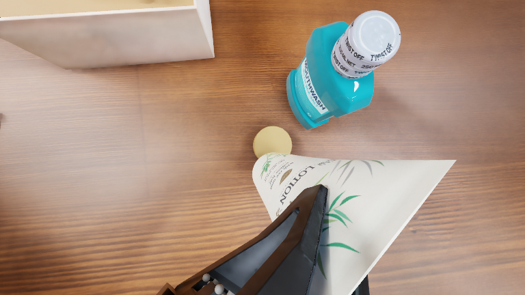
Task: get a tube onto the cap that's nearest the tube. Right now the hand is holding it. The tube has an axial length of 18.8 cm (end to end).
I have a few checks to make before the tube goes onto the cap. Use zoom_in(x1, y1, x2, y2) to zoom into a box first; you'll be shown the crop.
zoom_in(200, 100, 360, 260)
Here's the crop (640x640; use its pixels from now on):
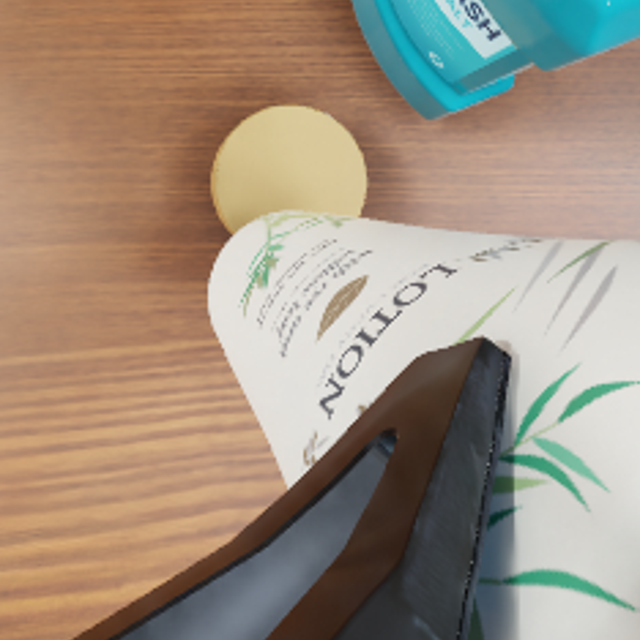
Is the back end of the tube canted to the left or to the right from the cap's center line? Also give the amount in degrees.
5 deg right
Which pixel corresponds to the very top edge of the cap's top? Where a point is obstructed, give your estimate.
(291, 103)
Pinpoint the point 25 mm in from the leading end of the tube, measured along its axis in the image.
(311, 307)
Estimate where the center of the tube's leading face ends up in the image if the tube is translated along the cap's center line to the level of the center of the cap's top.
(284, 290)
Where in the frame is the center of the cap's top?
(291, 180)
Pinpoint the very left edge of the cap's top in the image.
(213, 180)
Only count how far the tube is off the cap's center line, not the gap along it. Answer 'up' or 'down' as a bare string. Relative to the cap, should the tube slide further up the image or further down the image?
up
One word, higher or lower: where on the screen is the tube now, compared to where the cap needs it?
lower
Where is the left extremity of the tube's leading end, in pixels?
(207, 296)
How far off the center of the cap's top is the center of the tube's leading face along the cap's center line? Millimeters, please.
Hard to tell from nearly end-on: about 4 to 33 mm. A side view would help.
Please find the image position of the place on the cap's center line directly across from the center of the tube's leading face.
(298, 177)
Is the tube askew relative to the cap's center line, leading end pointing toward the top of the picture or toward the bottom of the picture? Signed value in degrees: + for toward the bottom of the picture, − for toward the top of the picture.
-4
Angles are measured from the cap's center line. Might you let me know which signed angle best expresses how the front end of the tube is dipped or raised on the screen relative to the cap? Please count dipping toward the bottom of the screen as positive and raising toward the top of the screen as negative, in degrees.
-4°
